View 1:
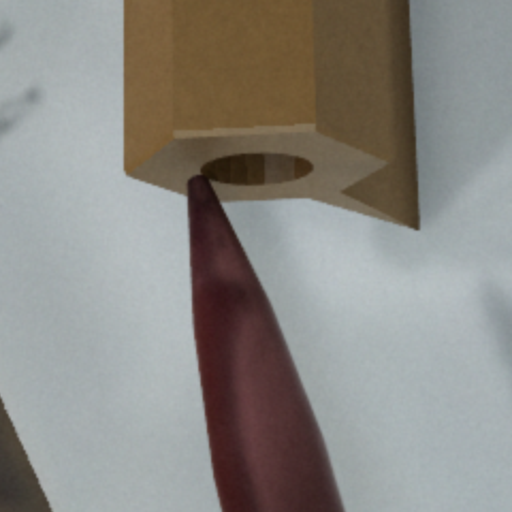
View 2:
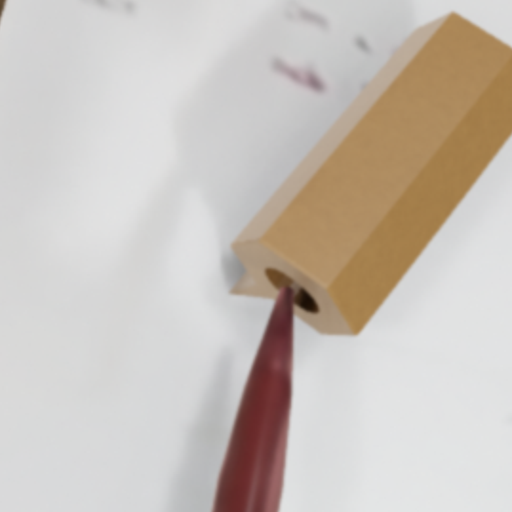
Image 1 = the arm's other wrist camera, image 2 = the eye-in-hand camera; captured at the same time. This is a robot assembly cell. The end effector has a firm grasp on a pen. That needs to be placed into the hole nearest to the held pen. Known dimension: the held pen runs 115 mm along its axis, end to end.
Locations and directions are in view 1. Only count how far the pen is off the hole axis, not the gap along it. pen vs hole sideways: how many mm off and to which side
5.4 mm, left

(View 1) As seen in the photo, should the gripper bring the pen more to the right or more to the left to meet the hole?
It should bring it more to the right.

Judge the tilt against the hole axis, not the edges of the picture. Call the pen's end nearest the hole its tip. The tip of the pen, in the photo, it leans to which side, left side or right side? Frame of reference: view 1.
left

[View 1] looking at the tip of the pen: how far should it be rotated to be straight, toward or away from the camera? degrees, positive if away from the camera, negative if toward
-25°

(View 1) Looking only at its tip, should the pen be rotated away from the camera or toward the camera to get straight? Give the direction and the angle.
Toward the camera, 25°

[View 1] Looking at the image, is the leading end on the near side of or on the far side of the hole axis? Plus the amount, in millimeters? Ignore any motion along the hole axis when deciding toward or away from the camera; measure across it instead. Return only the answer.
near side, 2.8 mm

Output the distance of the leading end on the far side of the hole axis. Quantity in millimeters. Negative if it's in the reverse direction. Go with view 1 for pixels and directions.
-2.8
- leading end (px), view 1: (196,178)
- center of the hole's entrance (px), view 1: (256,169)
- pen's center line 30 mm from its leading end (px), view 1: (269,459)
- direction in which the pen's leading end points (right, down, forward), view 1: [-0.18, -0.73, 0.66]
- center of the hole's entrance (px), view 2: (291,290)
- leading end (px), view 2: (287,285)
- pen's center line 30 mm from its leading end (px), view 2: (250,485)
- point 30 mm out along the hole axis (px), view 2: (168,443)
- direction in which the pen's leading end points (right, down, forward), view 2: [0.19, -0.94, 0.27]
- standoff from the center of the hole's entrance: 1.6 mm
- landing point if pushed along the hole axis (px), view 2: (294,277)
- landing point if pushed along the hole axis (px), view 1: (196,161)
